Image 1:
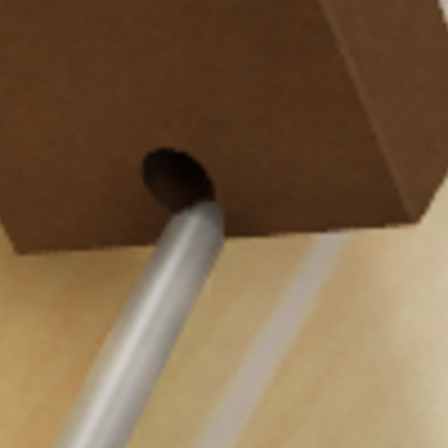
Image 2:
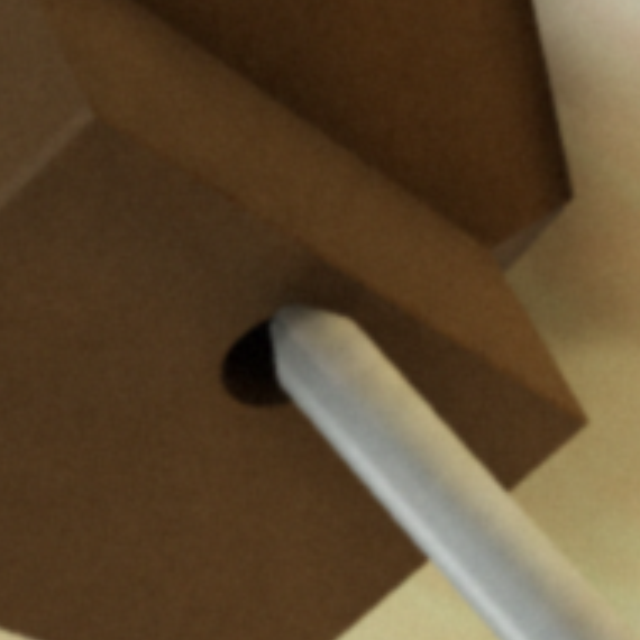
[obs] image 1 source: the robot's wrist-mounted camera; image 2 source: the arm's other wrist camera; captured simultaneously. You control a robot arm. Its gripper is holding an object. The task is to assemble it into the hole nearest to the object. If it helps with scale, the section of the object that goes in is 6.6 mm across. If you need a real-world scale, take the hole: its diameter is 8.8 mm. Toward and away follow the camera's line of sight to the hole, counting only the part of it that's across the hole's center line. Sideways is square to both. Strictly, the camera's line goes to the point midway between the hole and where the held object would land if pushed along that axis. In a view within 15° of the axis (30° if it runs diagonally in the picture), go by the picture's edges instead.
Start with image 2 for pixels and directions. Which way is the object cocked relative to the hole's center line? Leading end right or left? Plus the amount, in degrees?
Left, 9°
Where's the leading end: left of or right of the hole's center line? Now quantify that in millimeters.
Right, 1.7 mm
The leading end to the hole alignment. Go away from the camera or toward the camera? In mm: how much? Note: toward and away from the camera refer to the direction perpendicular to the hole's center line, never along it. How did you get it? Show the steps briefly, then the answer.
Image 2: leading end at (290, 321), hole at (282, 360)
Image 1: leading end at (209, 209), hole at (177, 181)
Let g be the gap along the axis, d the offset away from image 2's camera, and s the offset to the right in image 2
s ≈ 1.7 mm
In image 2 it looks -2.1 mm out along the axis: 0.76 g + 0.65 d = -2.1
In image 1 it looks 4.5 mm across the axis (right is positive): -0.87 d + 0.49 s = 4.5
Solving: g = 0.8 mm, d = -4.2 mm
So: Away, 4.2 mm
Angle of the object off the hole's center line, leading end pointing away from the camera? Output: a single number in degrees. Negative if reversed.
2
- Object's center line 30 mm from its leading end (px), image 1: (92, 430)
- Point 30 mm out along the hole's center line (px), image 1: (40, 362)
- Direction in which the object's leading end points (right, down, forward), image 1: [0.42, -0.72, 0.55]
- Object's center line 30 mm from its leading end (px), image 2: (528, 606)
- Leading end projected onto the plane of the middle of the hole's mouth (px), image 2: (285, 312)
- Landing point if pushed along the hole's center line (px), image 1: (213, 204)
